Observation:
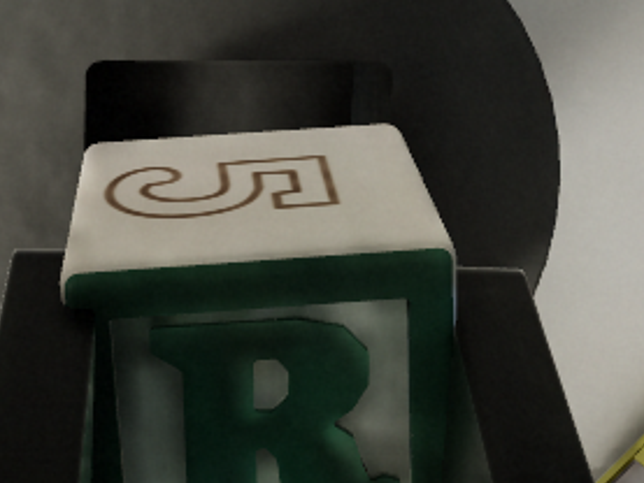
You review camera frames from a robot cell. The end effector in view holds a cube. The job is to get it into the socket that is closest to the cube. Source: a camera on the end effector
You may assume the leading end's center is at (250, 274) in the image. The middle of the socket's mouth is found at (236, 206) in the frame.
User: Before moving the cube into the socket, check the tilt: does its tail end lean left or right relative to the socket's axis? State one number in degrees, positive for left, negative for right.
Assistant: 6
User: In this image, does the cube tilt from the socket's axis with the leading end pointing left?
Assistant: no
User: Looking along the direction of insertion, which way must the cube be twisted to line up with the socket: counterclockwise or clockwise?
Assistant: clockwise
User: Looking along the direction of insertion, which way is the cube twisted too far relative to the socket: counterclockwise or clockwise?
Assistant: counterclockwise
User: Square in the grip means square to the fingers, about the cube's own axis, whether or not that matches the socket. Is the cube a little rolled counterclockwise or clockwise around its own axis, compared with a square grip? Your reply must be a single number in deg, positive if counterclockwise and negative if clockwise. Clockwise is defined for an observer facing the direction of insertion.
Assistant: 6
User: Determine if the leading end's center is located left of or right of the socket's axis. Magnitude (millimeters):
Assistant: left, 1.1 mm
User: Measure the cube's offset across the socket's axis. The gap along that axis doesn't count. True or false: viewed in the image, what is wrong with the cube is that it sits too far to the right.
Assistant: False
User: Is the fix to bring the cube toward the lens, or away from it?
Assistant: Toward the lens, 3.0 mm.
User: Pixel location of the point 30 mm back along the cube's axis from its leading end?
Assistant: (264, 429)
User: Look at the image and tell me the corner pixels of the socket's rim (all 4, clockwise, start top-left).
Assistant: (83, 60), (393, 61), (375, 339), (82, 348)
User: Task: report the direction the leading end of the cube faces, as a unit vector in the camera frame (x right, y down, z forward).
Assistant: [-0.06, -0.31, 0.95]
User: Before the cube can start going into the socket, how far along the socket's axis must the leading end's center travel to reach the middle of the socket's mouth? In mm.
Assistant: 11.4 mm
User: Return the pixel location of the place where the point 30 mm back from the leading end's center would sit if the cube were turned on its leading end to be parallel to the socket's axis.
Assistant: (302, 417)
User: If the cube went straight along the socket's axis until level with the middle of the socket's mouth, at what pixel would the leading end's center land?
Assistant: (235, 234)
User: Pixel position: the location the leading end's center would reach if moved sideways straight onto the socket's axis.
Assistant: (250, 244)
